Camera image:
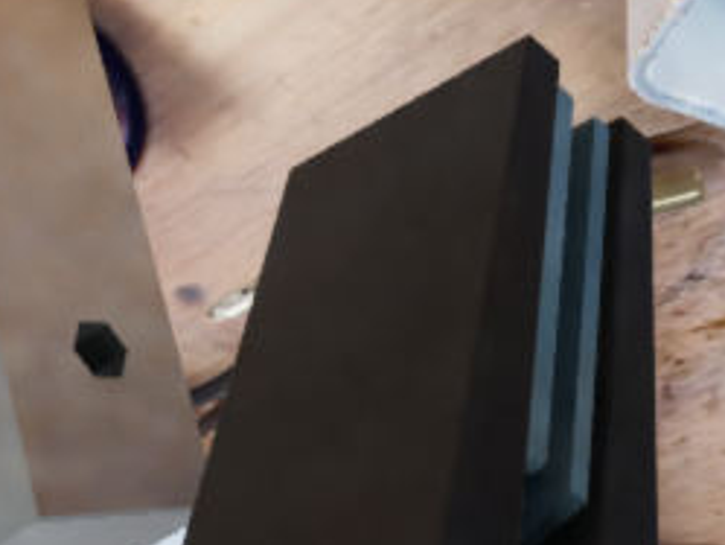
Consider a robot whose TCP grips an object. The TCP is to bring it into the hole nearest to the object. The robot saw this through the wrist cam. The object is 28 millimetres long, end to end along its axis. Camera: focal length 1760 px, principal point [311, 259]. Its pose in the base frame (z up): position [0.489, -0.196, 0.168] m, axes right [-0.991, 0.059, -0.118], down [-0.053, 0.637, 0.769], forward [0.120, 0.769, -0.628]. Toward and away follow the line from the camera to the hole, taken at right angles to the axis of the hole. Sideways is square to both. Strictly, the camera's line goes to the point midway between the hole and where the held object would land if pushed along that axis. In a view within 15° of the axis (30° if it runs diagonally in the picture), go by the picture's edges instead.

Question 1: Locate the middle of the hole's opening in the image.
[100, 349]
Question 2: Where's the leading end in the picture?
[209, 316]
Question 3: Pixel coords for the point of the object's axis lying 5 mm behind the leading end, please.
[241, 300]
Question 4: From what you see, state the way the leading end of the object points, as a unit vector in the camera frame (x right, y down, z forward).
[-0.68, 0.35, 0.64]
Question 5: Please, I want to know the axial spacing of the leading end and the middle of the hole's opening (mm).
21
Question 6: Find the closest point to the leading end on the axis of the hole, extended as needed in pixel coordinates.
[211, 269]
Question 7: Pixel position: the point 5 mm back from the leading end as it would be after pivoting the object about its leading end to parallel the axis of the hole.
[238, 296]
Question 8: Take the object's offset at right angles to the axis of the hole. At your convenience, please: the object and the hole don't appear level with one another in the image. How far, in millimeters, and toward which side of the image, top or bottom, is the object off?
Toward the bottom, 4 mm
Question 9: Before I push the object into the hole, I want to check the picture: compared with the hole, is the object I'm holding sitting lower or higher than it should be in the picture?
lower
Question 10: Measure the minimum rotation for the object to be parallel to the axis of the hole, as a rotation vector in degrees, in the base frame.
[2, -2, 5]
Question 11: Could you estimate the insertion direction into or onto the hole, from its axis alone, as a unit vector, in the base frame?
[0.68, 0.73, 0.00]
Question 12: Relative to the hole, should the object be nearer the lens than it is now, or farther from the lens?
Farther
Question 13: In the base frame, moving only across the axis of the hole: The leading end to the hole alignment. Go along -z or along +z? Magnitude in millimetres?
6 mm -z
